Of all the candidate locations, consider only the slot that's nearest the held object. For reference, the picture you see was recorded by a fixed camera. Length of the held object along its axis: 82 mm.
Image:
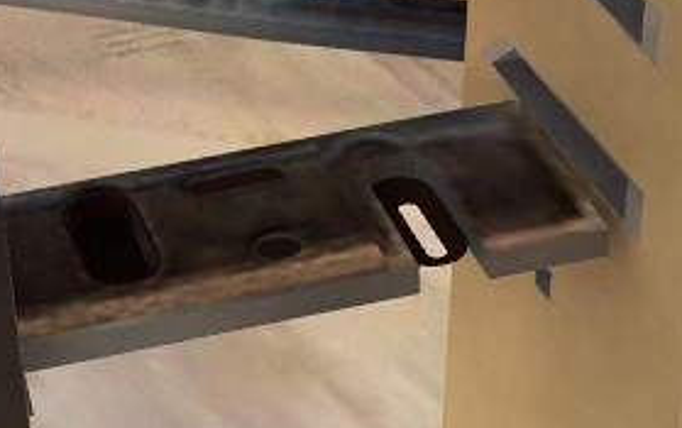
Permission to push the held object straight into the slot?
Not yet. Tilt the held object's tail end 5° toward the camera, pivoting on its leading end. Move the held object 3.7 mm up in the image. Then slide it straight in.
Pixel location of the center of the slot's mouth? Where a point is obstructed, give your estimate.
(556, 119)
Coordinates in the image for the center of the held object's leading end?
(550, 162)
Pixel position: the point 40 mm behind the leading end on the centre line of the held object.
(117, 248)
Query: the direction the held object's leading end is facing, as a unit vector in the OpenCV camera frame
[0.97, -0.17, 0.18]
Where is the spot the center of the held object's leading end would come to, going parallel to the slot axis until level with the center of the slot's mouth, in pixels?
(564, 159)
